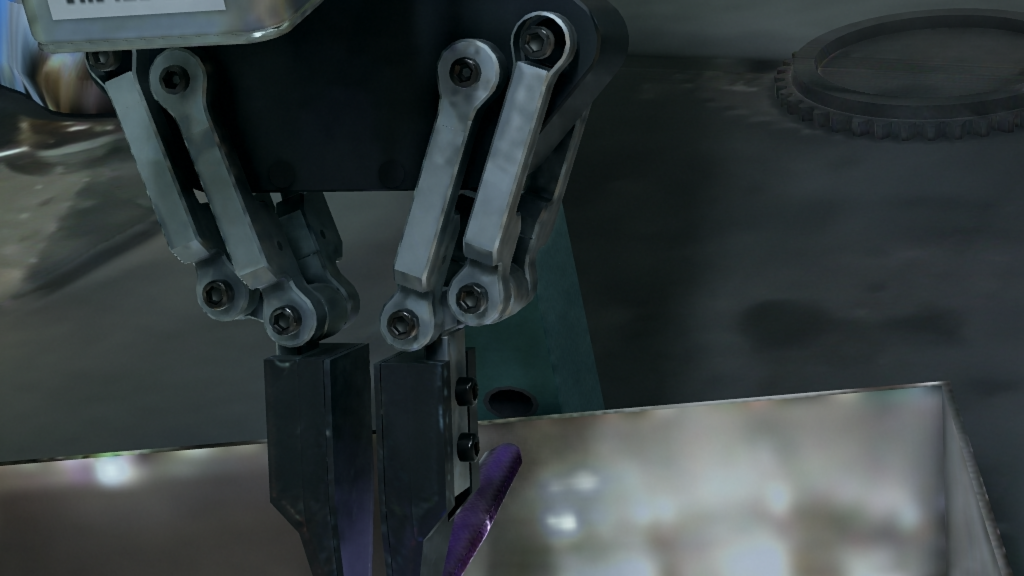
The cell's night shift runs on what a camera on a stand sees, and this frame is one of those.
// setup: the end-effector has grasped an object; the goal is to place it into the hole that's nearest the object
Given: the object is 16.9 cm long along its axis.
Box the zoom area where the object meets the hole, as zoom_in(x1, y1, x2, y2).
zoom_in(410, 350, 620, 560)
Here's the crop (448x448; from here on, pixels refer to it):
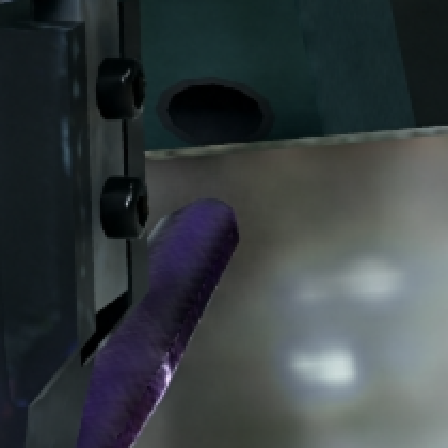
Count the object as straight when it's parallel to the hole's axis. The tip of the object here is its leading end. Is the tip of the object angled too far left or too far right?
Too far right
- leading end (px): (214, 207)
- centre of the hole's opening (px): (215, 113)
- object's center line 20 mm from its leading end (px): (158, 303)
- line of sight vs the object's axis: 33 deg
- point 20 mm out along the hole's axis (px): (178, 207)
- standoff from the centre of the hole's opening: 18.9 mm
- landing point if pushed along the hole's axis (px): (247, 118)
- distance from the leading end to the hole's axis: 3.5 mm
